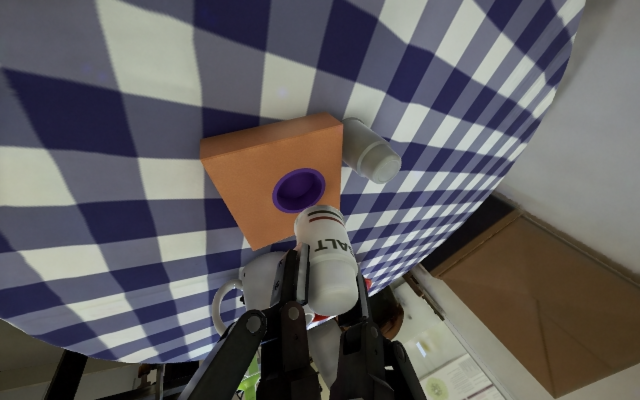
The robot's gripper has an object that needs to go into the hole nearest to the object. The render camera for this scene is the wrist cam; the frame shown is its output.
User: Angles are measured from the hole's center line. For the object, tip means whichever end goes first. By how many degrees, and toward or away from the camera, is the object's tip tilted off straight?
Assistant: 18.1 degrees, away from the camera.
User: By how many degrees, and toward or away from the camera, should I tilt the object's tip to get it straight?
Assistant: 18.1 degrees, toward the camera.
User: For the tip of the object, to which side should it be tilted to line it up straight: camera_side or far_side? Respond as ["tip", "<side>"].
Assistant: ["tip", "camera_side"]
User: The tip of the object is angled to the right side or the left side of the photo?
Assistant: It is angled to the right side.
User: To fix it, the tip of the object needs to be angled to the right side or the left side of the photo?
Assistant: It needs to be angled to the left side.
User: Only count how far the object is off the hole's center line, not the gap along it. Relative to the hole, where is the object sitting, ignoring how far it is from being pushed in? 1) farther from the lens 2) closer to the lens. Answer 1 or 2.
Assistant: 1
